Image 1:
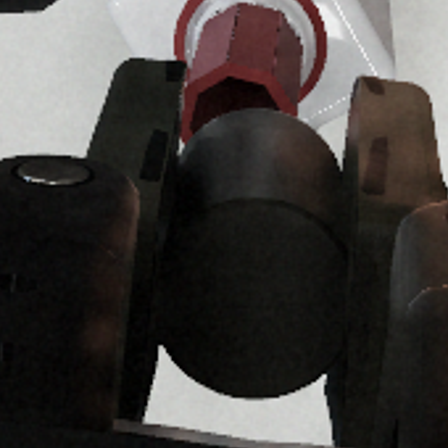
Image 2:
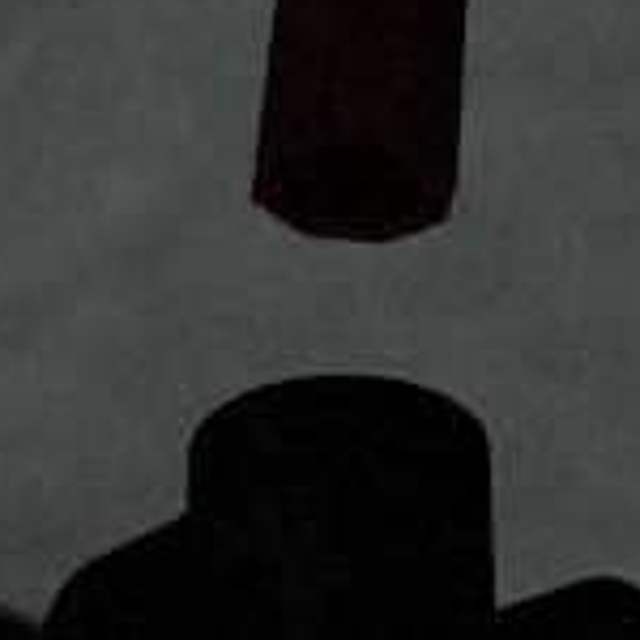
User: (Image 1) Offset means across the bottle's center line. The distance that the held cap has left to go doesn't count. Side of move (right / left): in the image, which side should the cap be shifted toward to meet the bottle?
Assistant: Left
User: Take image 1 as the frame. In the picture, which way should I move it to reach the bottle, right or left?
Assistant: left
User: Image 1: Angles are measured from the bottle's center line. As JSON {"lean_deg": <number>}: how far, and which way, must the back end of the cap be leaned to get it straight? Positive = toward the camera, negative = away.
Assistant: {"lean_deg": -4}
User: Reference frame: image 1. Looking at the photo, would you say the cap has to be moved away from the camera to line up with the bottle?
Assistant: No
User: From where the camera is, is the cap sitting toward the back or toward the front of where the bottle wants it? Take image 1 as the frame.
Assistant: back
